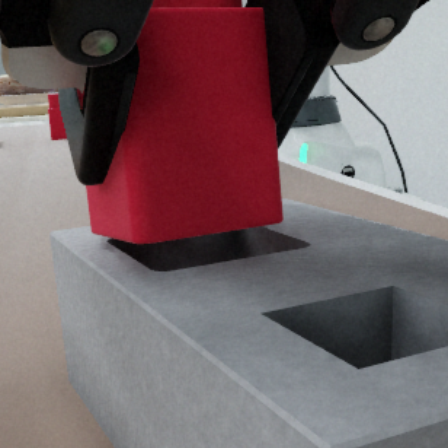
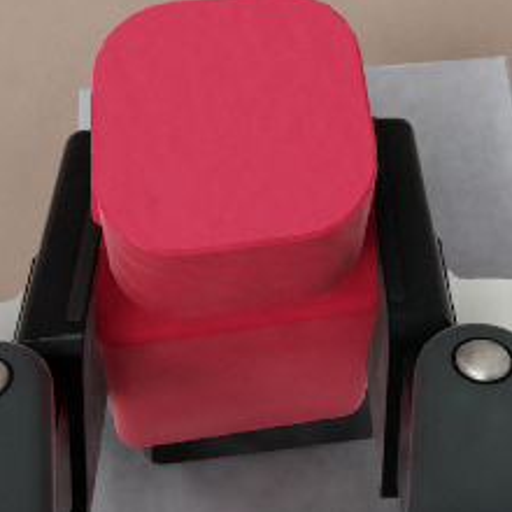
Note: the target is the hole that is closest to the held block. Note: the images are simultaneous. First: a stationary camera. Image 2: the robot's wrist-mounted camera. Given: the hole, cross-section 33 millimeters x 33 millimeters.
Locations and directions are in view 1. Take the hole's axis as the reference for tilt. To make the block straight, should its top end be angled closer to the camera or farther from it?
It should be angled closer to the camera.
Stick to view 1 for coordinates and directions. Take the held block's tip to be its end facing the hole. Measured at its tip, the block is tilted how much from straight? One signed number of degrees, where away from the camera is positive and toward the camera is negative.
-5°
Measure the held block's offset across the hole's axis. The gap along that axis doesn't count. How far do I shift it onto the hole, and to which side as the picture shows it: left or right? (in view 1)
3.9 mm to the right
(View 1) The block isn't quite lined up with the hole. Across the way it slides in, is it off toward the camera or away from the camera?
toward
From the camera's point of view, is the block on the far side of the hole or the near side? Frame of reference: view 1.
The near side
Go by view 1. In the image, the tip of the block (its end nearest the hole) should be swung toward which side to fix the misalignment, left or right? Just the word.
left
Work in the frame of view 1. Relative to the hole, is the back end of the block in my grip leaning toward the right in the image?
No
